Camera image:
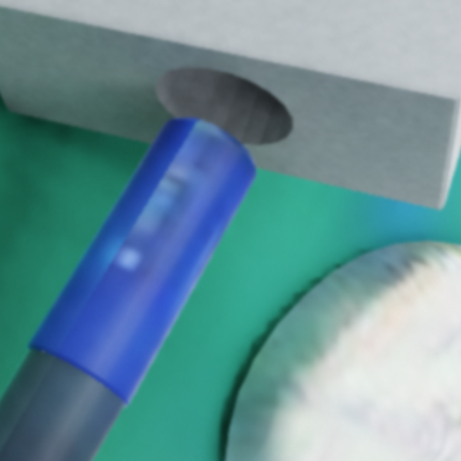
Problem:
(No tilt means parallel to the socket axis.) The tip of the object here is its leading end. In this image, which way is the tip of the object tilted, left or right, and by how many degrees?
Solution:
Right, 10 degrees
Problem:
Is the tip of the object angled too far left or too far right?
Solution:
Too far right
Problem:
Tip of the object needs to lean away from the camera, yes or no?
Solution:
Yes
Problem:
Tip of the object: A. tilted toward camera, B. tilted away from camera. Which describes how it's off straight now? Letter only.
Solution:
A
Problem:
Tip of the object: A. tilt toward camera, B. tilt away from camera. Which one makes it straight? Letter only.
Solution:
B
